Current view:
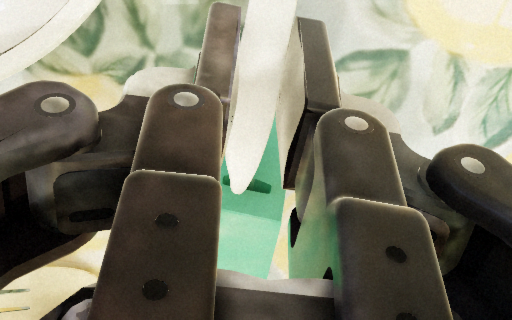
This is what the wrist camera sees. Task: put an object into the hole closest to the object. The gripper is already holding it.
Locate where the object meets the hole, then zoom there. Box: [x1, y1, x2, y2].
[140, 50, 370, 280]
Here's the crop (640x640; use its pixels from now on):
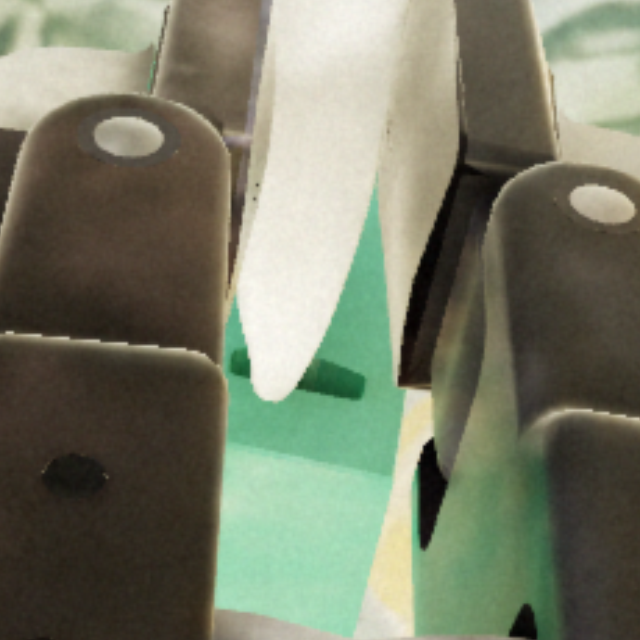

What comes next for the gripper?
Swing the object's rear end 7° to the near side, pivoting on its leading end. Move the object 2.2 mm right and 7.6 mm to the far side. Then slide it straight in.

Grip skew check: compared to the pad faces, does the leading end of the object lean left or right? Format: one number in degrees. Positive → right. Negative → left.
+1
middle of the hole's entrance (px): x=298, y=370
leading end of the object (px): x=271, y=393
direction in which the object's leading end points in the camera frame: [-0.15, 0.84, 0.53]
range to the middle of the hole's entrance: 15.9 cm
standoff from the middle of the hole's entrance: 3.1 mm
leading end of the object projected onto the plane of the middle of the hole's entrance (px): x=267, y=415
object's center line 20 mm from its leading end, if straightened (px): x=300, y=232
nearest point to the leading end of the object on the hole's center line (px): x=302, y=348
